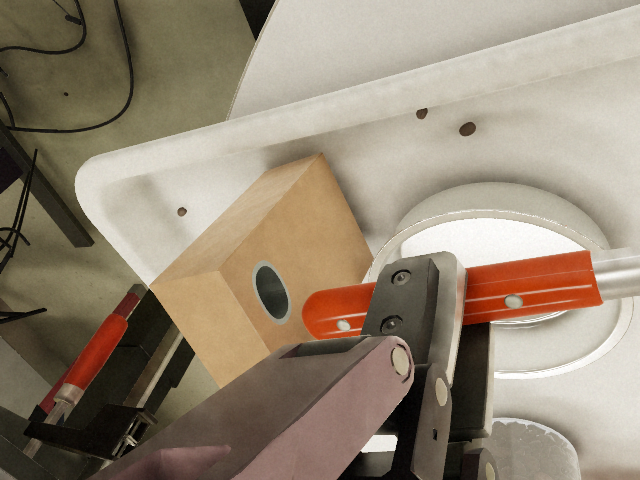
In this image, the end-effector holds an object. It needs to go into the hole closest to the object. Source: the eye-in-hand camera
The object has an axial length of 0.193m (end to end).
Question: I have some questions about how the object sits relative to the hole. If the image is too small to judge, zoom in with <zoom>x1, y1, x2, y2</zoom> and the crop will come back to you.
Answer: <zoom>210, 240, 380, 410</zoom>
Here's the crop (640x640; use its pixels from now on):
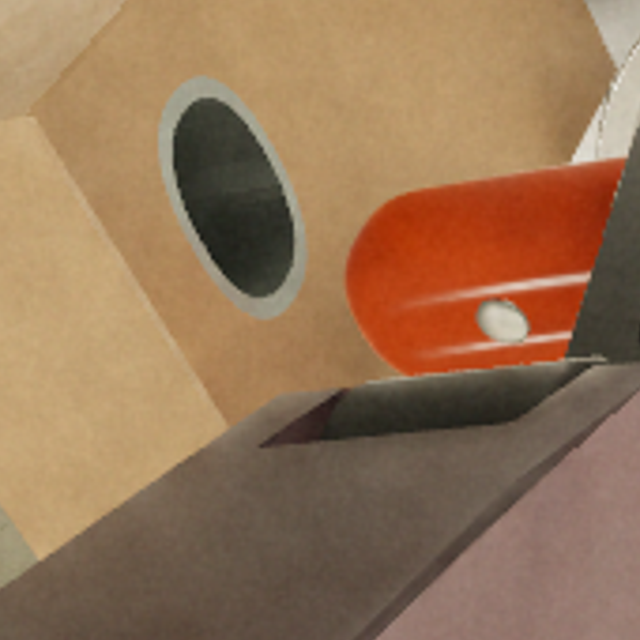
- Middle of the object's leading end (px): (362, 300)
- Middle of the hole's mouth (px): (235, 198)
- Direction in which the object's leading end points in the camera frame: [-0.82, 0.20, 0.53]
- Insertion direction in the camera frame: [-0.82, 0.19, 0.54]
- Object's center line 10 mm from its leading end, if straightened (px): (459, 287)
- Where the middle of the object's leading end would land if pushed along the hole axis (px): (280, 311)
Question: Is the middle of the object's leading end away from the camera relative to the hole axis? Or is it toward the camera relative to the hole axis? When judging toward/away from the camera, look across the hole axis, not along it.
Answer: Away
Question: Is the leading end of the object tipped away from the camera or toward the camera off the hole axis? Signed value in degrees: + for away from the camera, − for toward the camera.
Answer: 0
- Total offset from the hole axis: 11.2 mm
